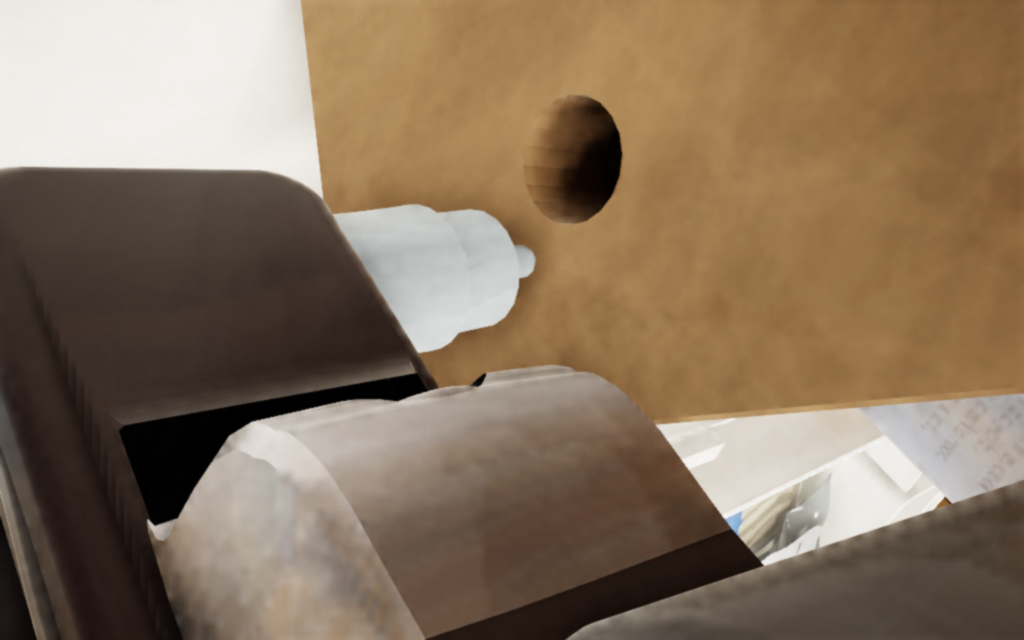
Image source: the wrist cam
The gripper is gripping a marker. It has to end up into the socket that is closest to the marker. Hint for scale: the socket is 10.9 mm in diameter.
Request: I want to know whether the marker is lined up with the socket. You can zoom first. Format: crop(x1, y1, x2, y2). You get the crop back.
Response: crop(280, 40, 800, 560)
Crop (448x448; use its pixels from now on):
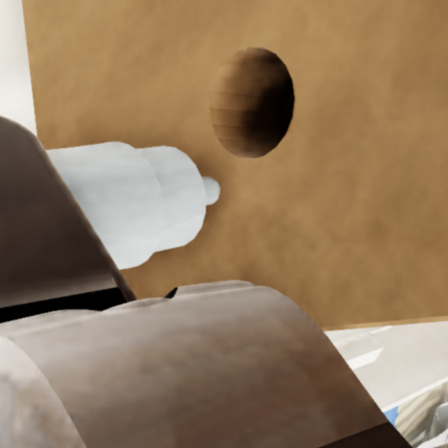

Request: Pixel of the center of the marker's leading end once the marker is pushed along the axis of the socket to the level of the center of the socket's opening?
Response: [230, 189]

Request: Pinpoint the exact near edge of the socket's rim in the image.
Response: [294, 103]

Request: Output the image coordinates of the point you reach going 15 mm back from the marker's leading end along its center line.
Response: [101, 207]

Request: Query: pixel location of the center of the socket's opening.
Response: [250, 103]

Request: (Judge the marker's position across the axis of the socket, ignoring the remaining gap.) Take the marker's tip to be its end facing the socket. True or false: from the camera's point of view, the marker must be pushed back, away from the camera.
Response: False

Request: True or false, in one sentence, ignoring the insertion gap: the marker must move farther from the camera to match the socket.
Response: False, it must not move farther from the camera.

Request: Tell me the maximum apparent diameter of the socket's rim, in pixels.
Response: 112 px

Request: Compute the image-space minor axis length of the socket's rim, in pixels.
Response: 84 px

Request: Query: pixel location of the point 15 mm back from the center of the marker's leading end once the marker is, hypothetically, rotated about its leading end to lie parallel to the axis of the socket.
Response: [99, 188]

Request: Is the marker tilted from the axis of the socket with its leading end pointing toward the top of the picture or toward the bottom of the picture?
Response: up

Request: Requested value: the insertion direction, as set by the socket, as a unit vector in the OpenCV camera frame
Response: [0.69, -0.04, 0.72]

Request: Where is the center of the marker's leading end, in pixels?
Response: [215, 189]
